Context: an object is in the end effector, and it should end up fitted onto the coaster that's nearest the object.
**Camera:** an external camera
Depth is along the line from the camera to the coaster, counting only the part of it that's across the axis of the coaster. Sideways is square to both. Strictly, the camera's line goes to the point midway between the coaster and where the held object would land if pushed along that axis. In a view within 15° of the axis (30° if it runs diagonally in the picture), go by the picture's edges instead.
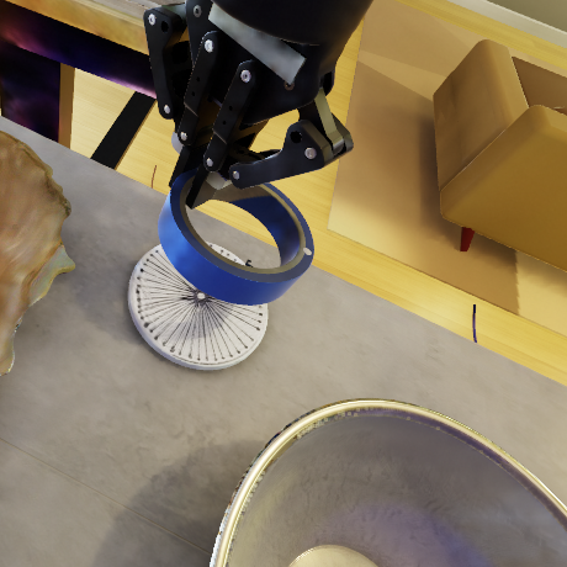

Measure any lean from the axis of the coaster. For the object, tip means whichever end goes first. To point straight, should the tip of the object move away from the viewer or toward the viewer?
away
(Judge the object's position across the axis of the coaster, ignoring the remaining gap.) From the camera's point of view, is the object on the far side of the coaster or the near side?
The far side
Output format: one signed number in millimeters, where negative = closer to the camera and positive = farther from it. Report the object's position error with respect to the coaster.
11.3
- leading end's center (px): (227, 242)
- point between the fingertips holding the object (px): (190, 192)
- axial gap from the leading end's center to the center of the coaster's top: 51.9 mm
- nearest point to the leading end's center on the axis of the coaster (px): (224, 255)
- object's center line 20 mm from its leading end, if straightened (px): (238, 222)
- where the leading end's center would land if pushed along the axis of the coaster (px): (204, 283)
